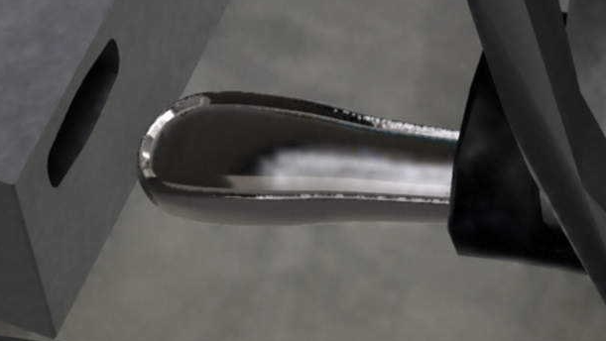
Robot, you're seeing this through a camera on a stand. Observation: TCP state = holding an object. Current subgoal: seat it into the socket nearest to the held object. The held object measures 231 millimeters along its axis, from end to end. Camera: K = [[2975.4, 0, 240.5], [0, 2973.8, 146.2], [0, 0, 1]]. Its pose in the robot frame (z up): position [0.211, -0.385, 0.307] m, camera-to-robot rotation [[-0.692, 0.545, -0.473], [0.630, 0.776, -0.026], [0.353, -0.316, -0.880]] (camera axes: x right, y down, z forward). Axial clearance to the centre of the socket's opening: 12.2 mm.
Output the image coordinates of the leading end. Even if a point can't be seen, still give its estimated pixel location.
(150, 150)
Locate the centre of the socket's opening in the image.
(83, 113)
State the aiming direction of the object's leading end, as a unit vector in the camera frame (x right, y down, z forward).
[-0.81, -0.07, 0.58]
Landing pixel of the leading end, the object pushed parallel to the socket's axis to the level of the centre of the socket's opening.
(75, 125)
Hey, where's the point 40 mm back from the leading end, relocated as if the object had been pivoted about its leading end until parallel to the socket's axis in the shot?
(404, 234)
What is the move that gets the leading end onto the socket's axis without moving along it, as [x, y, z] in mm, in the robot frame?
[-2.7, -0.8, -0.6]
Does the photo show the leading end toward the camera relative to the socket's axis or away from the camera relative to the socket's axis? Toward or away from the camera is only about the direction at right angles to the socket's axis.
toward
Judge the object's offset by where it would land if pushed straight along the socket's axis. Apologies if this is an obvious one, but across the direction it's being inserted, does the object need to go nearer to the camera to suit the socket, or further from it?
further
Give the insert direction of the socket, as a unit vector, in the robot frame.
[0.34, -0.81, -0.47]
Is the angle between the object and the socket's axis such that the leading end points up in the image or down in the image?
down
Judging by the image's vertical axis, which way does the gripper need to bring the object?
Up
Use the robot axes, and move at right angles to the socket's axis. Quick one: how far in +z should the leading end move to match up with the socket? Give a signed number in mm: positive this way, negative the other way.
-1
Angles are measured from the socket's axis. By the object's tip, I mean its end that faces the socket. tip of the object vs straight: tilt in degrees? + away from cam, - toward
+21°
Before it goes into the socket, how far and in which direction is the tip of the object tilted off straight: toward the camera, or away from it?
21° away from the camera
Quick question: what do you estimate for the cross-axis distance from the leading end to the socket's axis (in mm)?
3 mm
